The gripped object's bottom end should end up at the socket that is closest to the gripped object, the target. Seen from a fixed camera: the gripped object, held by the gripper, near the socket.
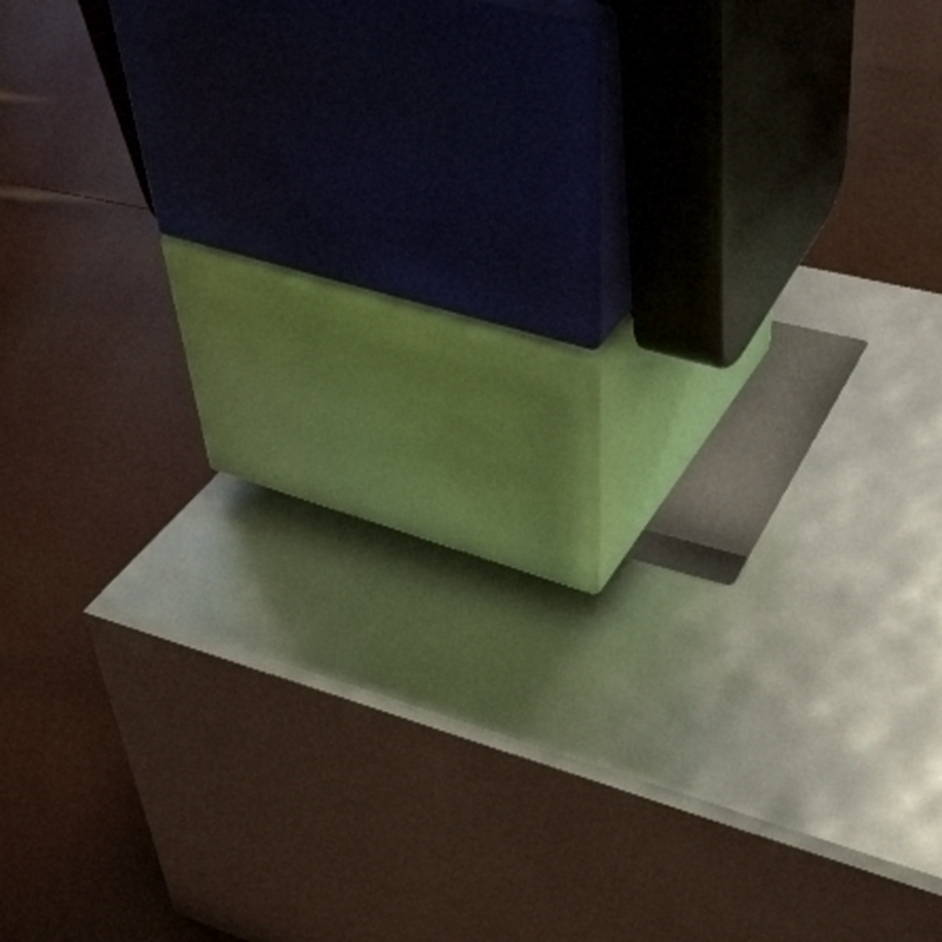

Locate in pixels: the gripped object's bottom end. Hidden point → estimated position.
(500, 407)
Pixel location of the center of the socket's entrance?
(606, 404)
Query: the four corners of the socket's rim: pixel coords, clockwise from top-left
(510, 263), (869, 341), (732, 586), (320, 472)
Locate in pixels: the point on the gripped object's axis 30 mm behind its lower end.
(479, 25)
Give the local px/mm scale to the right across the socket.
12.8
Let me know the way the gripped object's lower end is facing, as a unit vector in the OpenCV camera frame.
[0.03, 0.72, 0.69]
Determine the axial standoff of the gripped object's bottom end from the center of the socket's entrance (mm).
2 mm
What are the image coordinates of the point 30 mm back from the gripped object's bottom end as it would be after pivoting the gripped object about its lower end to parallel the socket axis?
(477, 21)
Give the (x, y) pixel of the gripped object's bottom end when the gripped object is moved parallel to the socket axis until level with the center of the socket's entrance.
(501, 426)
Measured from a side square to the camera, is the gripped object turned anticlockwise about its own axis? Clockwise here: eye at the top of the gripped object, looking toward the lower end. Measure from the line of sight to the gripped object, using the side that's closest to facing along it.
No
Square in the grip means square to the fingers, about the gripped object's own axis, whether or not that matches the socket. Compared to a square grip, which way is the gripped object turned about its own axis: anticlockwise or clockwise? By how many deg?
0°
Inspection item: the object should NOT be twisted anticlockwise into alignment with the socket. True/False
False
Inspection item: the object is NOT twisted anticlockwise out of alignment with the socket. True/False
True
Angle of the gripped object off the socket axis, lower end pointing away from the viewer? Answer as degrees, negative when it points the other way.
1
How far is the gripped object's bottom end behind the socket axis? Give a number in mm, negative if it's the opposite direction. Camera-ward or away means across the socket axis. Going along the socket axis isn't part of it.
-2
